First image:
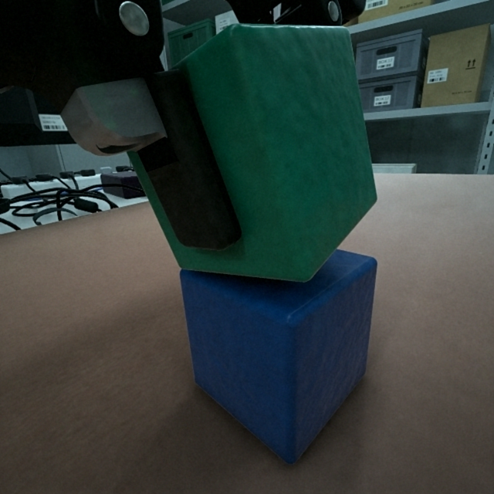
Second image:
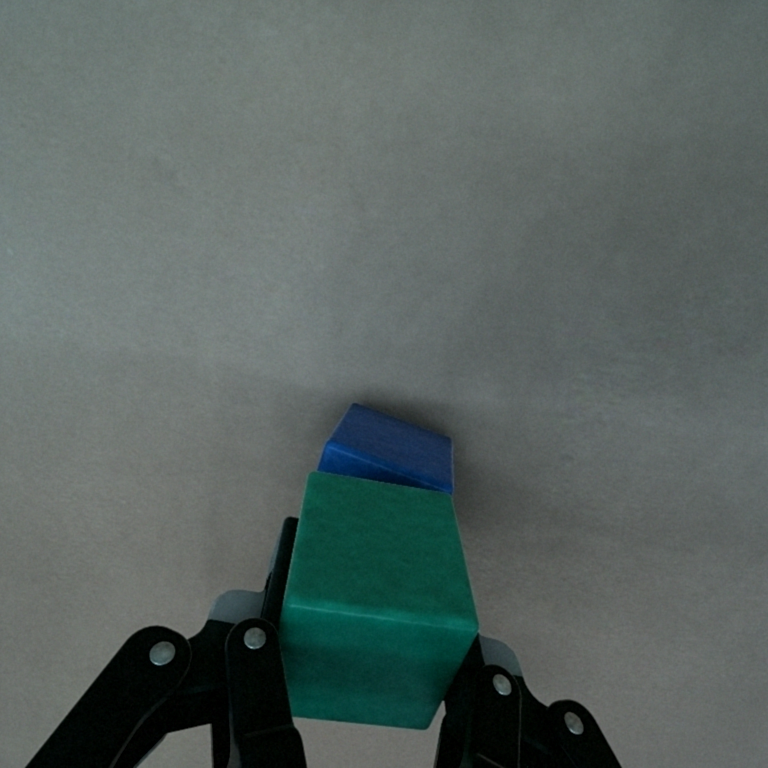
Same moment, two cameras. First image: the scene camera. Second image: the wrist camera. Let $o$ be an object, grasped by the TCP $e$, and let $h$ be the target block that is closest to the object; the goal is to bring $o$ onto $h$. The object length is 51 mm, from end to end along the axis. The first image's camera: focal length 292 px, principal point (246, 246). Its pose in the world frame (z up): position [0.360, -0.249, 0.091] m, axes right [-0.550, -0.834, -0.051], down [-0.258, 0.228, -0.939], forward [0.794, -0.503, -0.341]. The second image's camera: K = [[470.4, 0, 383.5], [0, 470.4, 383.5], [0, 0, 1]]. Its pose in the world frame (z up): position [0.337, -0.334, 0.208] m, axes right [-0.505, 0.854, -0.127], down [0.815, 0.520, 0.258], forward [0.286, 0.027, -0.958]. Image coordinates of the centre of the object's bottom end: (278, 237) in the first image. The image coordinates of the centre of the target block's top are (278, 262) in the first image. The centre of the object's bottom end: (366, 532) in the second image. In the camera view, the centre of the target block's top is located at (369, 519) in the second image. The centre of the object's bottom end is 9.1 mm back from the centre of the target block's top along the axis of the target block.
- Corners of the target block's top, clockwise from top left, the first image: (176, 267), (271, 232), (379, 256), (291, 320)
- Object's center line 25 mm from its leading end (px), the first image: (255, 162)
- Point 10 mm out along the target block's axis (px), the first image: (277, 234)
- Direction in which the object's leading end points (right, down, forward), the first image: [0.31, 0.88, 0.35]
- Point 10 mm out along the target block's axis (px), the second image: (365, 534)
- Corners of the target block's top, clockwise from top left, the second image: (326, 441), (454, 489), (410, 592), (291, 547)
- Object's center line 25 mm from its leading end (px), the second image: (366, 592)
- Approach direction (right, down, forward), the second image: [0.13, -0.26, 0.96]
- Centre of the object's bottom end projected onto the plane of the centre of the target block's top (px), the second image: (370, 518)
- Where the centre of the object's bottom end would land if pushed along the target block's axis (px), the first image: (278, 262)
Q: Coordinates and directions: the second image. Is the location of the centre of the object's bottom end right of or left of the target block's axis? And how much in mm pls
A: 0 mm
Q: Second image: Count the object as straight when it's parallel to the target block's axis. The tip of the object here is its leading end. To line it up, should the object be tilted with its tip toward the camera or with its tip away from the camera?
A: Tilt it 10.6° with its tip away from the camera.
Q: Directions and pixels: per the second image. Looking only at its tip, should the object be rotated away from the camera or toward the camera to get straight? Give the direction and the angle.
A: Away from the camera, 10.6°
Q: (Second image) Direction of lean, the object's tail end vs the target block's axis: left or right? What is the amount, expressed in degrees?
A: 11.4° right
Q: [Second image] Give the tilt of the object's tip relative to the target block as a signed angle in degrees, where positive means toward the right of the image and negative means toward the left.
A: -11.4°
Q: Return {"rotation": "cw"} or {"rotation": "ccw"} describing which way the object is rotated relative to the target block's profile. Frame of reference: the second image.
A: {"rotation": "ccw"}
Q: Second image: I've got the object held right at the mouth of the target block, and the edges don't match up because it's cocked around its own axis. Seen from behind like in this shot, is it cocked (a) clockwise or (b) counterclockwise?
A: b
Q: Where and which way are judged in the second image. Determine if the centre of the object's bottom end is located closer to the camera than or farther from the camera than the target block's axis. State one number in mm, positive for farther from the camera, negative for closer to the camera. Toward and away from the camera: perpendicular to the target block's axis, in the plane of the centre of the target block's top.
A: -1
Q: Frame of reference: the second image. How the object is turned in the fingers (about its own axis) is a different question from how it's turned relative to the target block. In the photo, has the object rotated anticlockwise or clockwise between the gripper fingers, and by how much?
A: It has rotated 6.3° anticlockwise between the fingers.
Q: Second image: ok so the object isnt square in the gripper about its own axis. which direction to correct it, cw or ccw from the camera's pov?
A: cw
